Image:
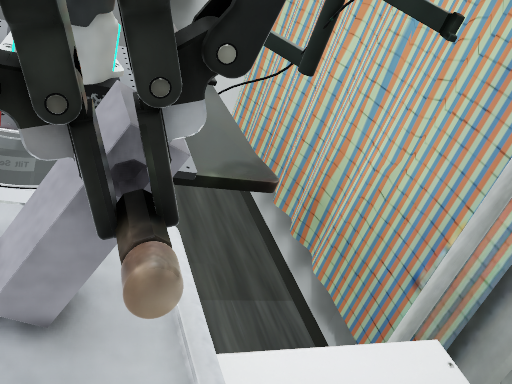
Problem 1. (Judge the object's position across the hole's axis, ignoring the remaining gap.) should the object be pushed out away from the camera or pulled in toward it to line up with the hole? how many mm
pushed out away from the camera, 2 mm
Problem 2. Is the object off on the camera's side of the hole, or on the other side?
the camera's side
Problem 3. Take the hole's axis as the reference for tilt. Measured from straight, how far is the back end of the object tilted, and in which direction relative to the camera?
11°, toward the camera
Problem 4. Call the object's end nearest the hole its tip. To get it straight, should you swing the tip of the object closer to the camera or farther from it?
closer
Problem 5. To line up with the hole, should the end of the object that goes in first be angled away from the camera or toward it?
toward
